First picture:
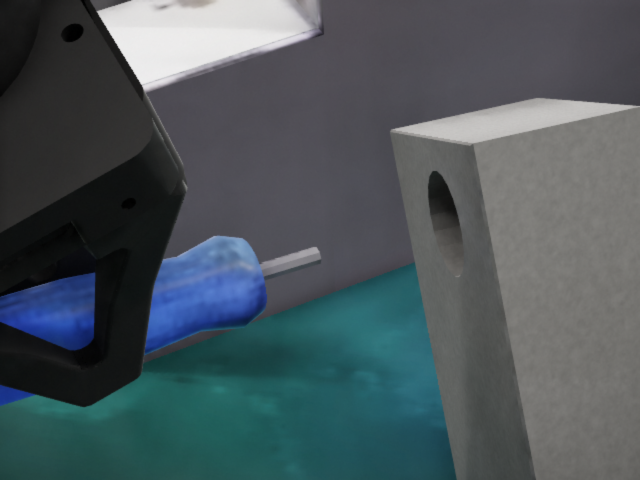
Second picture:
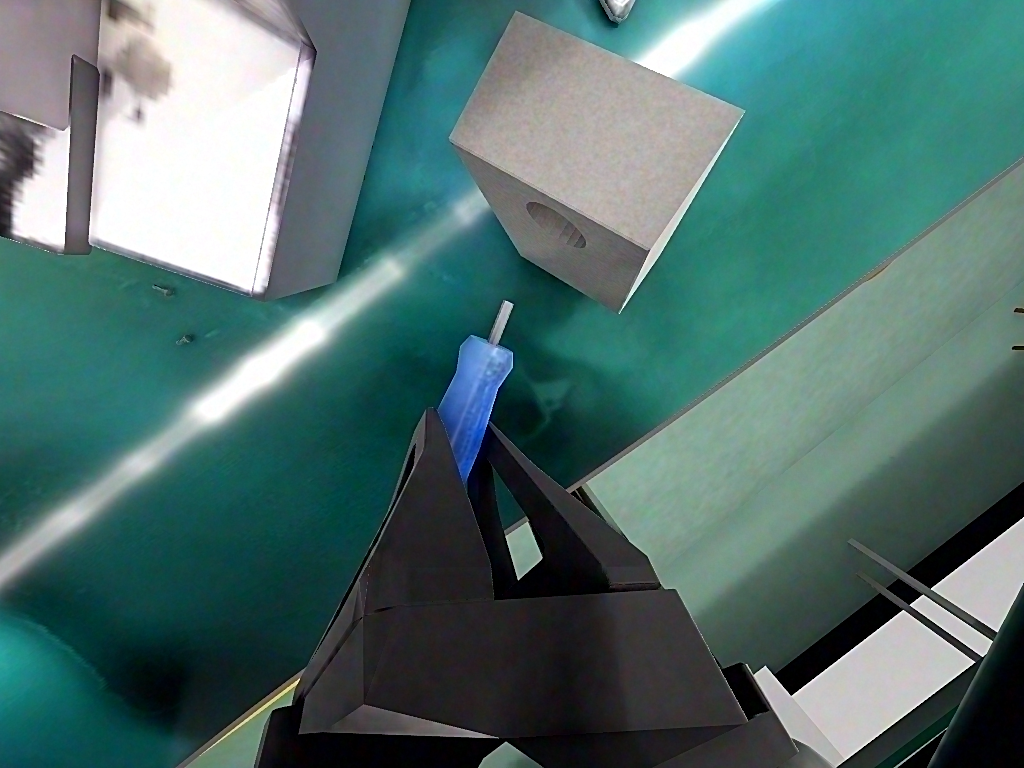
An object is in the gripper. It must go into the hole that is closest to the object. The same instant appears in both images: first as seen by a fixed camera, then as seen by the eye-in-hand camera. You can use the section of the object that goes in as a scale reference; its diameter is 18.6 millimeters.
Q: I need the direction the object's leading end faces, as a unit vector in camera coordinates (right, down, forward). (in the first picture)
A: [0.90, -0.27, 0.34]
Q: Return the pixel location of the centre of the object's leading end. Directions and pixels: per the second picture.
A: [508, 302]
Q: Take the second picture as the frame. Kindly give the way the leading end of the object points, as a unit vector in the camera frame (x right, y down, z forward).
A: [0.38, -0.91, -0.18]
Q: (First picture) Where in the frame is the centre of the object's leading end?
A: [317, 255]
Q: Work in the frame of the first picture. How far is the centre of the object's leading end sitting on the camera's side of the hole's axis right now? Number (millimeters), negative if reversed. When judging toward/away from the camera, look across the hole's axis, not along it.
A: -0.4
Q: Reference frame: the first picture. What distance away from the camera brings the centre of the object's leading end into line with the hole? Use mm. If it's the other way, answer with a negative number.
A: -0.4
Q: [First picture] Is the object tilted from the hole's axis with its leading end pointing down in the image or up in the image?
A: up
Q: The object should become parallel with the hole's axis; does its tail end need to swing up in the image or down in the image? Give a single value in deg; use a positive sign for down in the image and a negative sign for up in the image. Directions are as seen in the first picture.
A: -4
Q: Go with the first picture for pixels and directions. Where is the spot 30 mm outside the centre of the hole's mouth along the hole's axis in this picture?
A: [315, 253]
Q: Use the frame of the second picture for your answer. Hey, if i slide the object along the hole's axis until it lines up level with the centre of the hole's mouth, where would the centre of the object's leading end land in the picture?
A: [555, 226]
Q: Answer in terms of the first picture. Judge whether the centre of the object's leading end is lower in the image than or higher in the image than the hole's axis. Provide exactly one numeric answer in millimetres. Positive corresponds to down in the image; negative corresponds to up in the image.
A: 0.4
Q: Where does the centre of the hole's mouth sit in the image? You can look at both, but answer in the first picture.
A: [445, 223]
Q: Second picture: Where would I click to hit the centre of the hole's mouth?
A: [556, 226]
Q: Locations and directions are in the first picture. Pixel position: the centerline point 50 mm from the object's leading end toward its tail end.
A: [102, 320]
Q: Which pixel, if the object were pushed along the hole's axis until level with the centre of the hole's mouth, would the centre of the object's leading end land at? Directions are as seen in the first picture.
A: [445, 225]
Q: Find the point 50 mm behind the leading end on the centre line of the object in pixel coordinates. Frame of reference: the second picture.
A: [459, 426]
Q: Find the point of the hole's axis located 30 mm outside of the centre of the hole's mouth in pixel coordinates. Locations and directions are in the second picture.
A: [508, 303]
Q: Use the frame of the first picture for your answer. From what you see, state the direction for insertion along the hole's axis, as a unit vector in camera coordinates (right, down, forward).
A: [0.96, -0.22, 0.19]
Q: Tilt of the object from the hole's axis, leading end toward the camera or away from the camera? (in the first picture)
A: away
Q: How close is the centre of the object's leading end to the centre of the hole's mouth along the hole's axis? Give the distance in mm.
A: 29.6 mm
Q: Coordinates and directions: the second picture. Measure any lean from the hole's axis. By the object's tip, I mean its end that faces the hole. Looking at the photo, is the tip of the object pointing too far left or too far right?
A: It's pointing too far left.
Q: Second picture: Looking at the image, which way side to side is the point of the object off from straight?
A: Left
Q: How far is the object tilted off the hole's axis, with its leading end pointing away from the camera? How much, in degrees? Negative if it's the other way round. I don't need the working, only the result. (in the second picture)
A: 1
